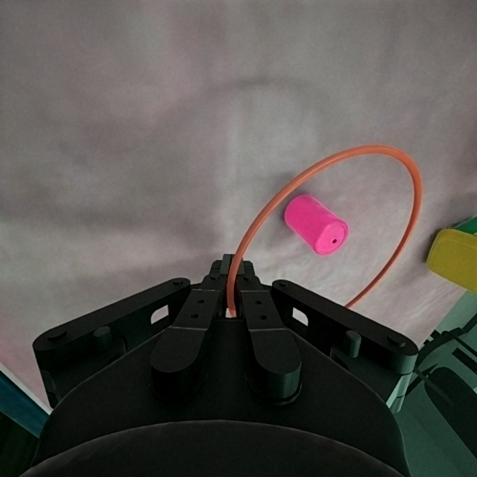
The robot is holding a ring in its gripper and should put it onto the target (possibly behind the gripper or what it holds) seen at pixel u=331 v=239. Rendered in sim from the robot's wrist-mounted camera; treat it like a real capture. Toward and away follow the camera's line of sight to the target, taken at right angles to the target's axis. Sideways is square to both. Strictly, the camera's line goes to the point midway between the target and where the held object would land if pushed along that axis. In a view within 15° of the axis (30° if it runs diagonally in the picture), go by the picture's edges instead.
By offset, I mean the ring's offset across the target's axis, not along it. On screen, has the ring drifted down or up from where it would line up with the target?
Down
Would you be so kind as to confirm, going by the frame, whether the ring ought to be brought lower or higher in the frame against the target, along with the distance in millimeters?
Higher, 12.9 mm
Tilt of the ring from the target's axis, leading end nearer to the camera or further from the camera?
Nearer
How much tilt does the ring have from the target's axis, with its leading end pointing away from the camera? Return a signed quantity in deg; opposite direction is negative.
-3
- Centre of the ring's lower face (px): (328, 262)
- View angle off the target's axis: 53 deg
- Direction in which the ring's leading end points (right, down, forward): [-0.37, -0.51, 0.78]
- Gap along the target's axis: 9.5 mm
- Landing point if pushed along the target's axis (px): (319, 254)
